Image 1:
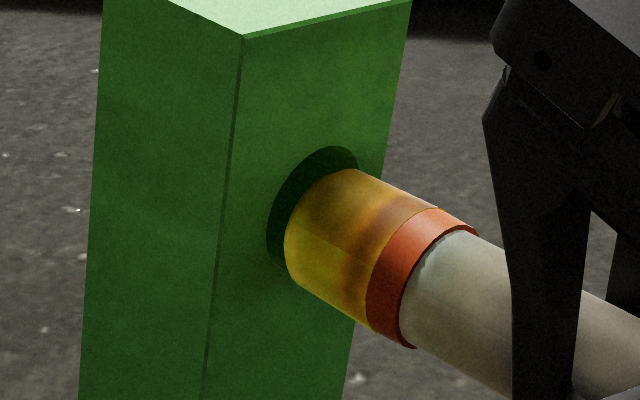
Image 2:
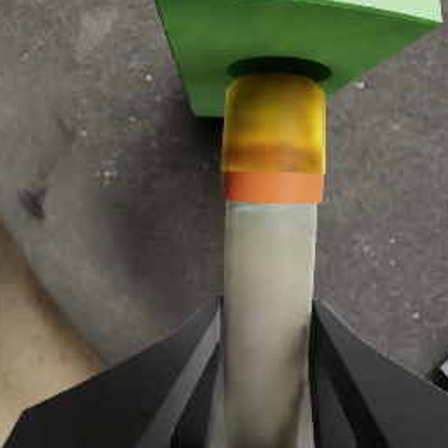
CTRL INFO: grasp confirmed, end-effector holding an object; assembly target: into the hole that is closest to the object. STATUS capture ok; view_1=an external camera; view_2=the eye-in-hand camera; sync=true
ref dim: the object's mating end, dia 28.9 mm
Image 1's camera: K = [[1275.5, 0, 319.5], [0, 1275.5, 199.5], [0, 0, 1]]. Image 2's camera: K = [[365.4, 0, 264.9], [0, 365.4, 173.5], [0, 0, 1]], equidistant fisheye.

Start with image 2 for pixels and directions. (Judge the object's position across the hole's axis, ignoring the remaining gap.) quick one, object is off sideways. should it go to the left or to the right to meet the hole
to the right

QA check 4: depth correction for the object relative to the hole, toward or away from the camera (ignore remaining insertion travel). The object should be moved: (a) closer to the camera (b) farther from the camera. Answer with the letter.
a

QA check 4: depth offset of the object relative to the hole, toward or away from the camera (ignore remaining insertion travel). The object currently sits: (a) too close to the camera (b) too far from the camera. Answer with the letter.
b
